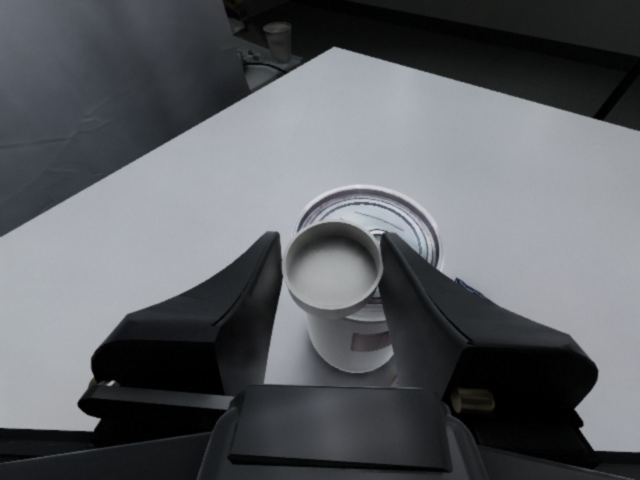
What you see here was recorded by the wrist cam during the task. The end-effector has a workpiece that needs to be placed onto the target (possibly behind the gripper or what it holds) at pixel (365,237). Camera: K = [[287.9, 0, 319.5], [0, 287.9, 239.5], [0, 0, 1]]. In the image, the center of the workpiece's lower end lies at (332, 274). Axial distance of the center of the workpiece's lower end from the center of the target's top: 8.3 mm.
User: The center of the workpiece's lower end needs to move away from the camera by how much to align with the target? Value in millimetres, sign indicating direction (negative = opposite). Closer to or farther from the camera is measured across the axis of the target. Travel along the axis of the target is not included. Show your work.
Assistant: Leading end at (332, 274), target at (365, 237)
Gap along the axis ≈ 8.3 mm
Pushed straight on, it lands at (332, 283)
Its miss has a component of 48.8 px closer to the camera
Scale that way ≈ 1.84 px/mm
Offset = 48.8 / 1.84 = 26.5 mm
So: 26.5
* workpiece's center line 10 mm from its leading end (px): (332, 261)
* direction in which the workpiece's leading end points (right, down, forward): [0.03, 0.59, 0.81]
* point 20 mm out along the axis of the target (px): (369, 209)
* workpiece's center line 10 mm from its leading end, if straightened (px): (332, 261)
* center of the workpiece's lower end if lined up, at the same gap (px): (367, 226)
